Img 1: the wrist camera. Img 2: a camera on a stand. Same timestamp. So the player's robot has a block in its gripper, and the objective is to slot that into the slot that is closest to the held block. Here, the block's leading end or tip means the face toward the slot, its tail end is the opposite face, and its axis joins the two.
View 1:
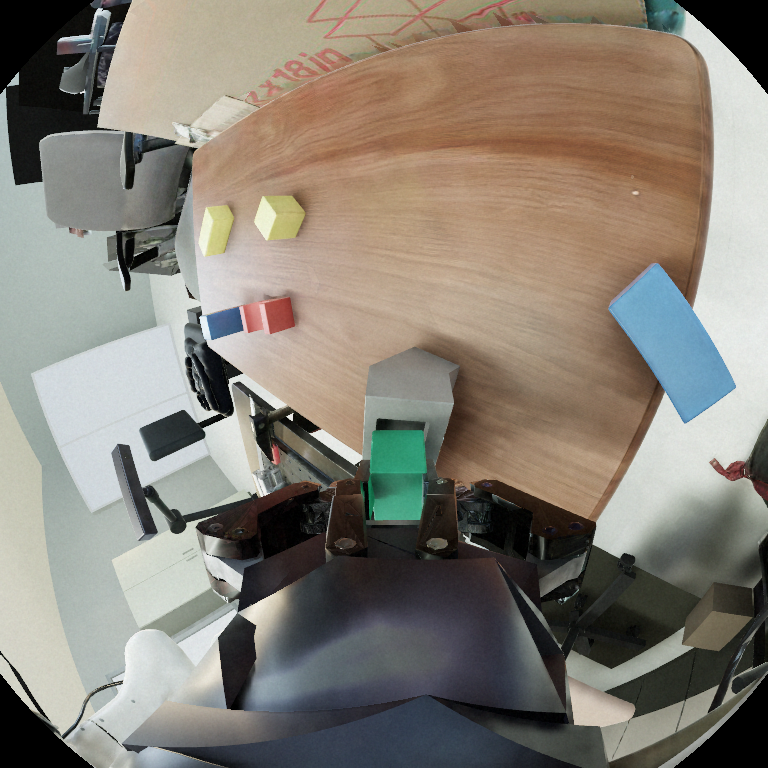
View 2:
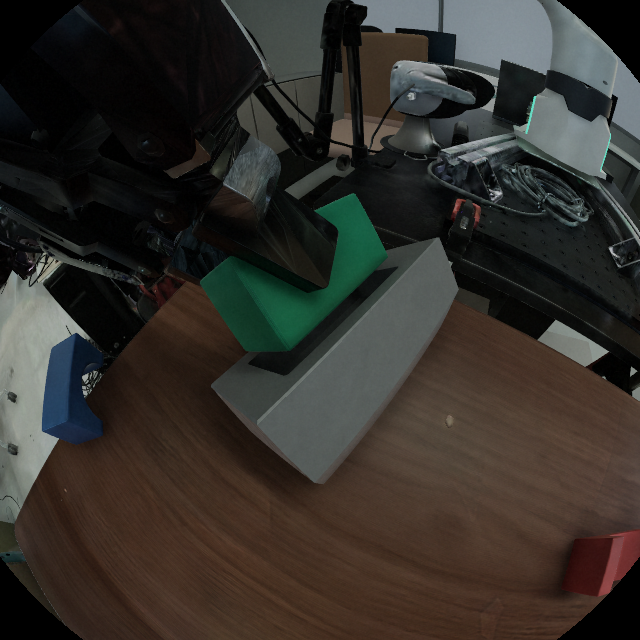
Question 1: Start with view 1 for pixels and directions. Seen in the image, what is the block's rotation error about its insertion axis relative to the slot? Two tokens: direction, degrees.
anticlockwise 6

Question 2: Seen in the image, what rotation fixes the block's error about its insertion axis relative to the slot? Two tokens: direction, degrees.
clockwise 6

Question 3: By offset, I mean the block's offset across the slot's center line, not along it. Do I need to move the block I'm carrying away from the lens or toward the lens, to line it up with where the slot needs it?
I need to move it toward the lens.
